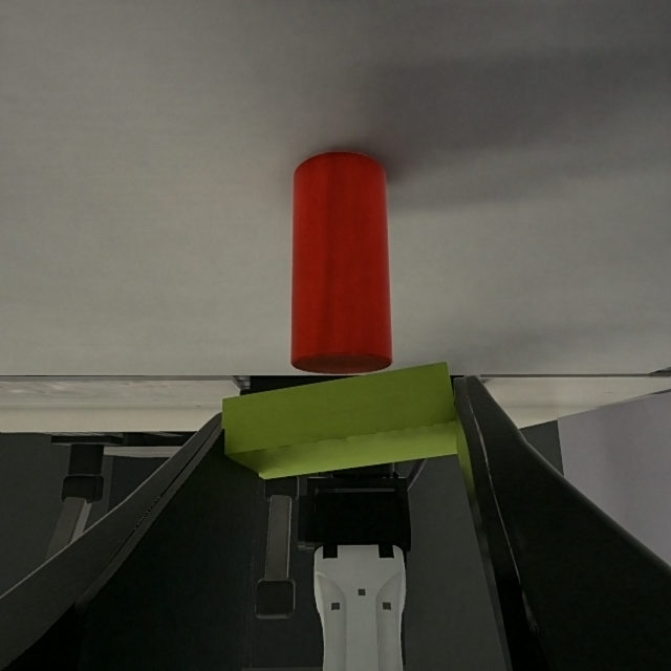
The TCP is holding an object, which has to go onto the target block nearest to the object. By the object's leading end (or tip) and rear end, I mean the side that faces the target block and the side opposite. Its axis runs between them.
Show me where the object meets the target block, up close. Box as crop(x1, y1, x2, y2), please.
crop(190, 250, 500, 560)
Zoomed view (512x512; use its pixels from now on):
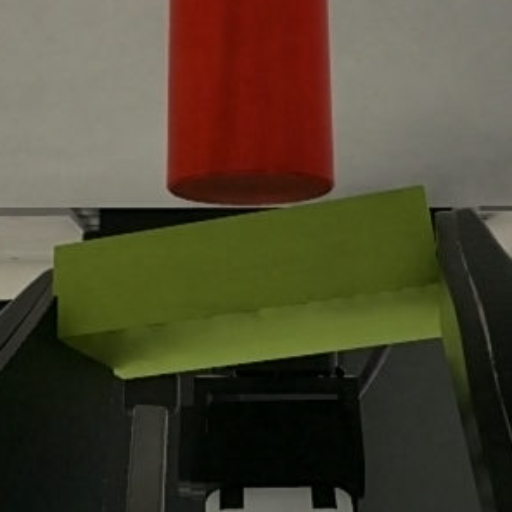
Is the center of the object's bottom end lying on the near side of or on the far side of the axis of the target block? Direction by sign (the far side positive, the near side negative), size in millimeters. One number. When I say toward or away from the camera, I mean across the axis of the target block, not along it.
0
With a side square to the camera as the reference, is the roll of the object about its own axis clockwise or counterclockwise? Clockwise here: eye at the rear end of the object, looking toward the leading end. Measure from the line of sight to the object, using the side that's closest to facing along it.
Counterclockwise
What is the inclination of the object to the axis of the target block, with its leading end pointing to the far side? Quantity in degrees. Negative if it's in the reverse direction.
13
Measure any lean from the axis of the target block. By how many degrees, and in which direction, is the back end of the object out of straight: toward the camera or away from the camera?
13°, toward the camera
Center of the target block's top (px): [250, 191]
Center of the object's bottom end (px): [253, 247]
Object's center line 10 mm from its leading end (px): [259, 315]
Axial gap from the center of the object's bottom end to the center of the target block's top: 8 mm
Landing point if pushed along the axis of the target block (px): [253, 190]
